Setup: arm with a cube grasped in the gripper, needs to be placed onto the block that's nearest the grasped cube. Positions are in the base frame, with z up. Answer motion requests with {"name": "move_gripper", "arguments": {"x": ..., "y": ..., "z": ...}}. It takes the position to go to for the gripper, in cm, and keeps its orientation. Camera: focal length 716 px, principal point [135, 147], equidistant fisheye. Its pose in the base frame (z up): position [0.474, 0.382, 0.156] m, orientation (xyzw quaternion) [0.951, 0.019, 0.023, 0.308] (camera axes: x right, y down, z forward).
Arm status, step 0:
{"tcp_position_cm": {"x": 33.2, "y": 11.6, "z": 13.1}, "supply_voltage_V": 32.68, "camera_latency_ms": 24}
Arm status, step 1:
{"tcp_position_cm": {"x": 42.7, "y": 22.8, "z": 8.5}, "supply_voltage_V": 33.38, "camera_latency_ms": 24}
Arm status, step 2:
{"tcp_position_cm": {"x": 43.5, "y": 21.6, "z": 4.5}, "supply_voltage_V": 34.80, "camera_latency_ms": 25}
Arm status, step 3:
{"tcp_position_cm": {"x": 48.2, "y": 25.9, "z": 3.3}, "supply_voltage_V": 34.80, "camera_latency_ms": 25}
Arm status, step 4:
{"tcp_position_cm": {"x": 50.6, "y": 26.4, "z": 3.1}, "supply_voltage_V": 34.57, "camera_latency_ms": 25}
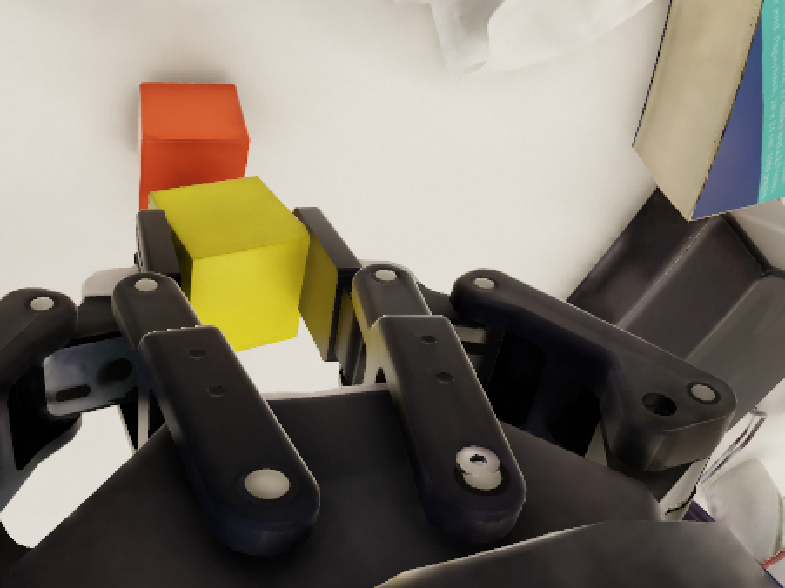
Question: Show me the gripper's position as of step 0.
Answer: {"x": 33.2, "y": 11.6, "z": 13.1}

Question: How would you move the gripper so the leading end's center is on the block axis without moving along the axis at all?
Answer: {"name": "move_gripper", "arguments": {"x": 50.6, "y": 26.4, "z": 3.1}}

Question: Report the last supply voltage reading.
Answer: 34.57 V
